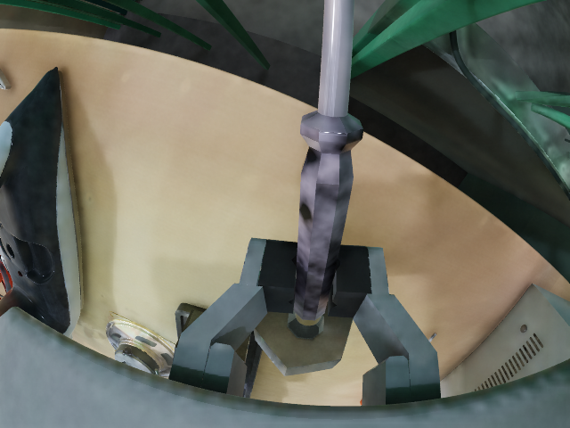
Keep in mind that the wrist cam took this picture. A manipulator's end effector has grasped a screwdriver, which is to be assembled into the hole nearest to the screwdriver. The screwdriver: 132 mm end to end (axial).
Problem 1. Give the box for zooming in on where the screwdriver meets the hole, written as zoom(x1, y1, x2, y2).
zoom(250, 260, 370, 380)
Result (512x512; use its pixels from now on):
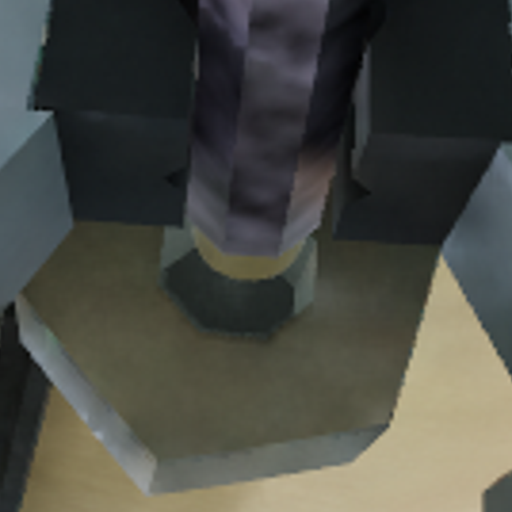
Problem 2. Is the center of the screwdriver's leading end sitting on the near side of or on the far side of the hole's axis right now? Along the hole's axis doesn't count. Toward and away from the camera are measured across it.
near side
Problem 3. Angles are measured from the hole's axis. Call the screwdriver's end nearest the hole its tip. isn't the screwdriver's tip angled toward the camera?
yes
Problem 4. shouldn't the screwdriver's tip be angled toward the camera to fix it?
no
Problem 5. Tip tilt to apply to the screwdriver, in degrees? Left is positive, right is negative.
+4°
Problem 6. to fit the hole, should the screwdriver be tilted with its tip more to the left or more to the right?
left
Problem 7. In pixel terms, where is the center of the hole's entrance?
[238, 263]
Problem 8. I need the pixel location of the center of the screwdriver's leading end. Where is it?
[248, 235]
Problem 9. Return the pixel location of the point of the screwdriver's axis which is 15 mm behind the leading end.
[262, 144]
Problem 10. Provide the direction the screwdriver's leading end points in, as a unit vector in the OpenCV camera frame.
[0.00, 0.78, 0.63]
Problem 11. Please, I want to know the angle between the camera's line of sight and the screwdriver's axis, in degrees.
29
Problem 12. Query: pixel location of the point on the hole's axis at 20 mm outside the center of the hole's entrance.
[268, 174]
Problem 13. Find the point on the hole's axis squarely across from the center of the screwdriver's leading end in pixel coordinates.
[250, 228]
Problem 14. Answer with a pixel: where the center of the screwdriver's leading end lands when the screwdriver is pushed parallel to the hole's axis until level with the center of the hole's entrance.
[236, 269]
